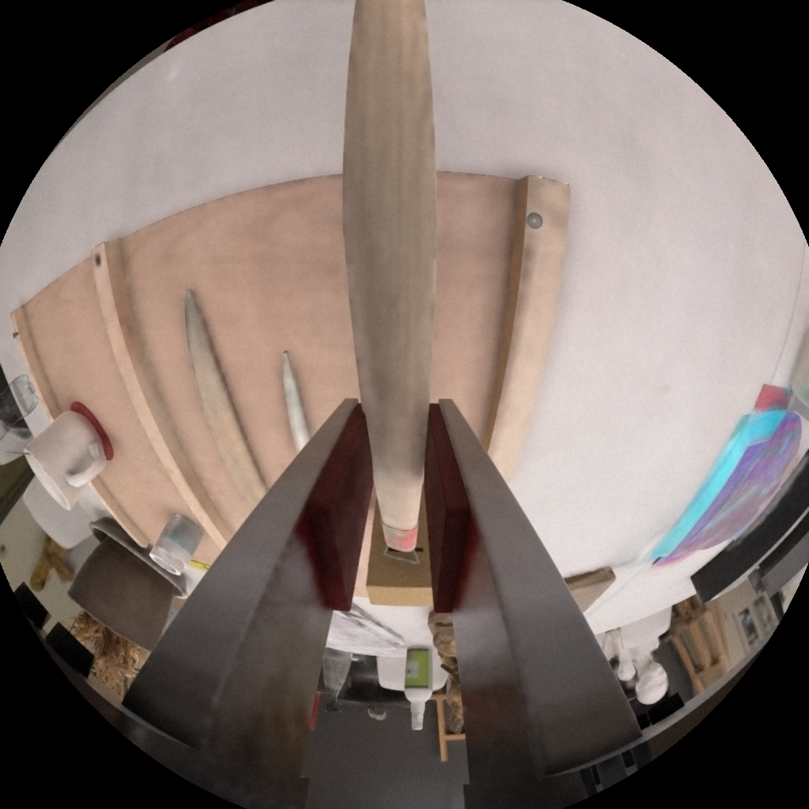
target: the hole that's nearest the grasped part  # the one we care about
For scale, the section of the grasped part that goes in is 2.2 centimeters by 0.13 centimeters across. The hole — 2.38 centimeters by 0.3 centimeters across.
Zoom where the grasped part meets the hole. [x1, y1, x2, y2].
[310, 460, 470, 620]
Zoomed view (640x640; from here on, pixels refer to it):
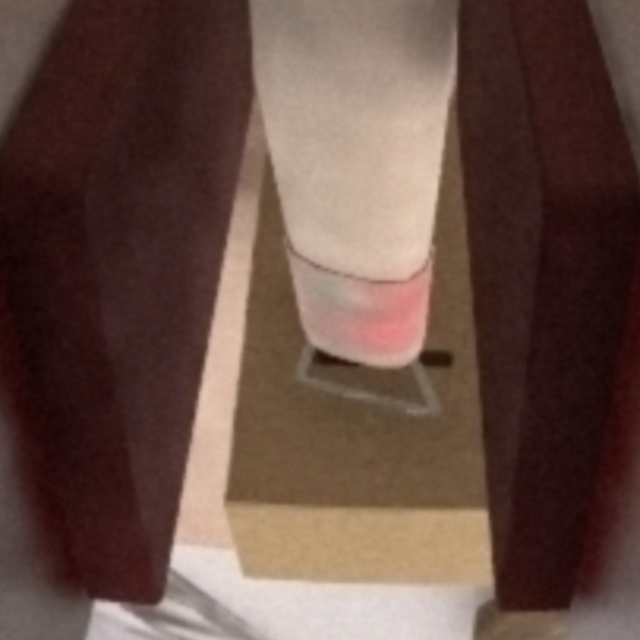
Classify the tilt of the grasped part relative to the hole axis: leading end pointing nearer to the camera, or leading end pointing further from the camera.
further
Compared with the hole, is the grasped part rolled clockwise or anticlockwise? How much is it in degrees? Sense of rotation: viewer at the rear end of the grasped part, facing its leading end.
13.9° clockwise
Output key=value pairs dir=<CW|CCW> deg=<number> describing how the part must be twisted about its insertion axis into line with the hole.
dir=CCW deg=13.9
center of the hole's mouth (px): (377, 358)
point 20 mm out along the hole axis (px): (378, 289)
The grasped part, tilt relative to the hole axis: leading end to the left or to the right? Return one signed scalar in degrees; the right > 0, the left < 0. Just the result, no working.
+0.5
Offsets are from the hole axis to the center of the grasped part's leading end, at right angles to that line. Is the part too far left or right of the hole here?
left
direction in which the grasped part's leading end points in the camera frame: [0.00, 0.69, 0.72]
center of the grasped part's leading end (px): (367, 398)
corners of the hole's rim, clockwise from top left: (300, 347), (454, 350), (455, 367), (299, 363)
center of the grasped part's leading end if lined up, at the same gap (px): (377, 349)
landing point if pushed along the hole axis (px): (367, 405)
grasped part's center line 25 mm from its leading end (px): (365, 352)
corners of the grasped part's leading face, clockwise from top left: (302, 376), (436, 411), (434, 418), (300, 384)
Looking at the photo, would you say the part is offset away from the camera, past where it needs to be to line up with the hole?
No
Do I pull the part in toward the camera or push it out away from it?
Push it out away from the camera, 8.6 mm.
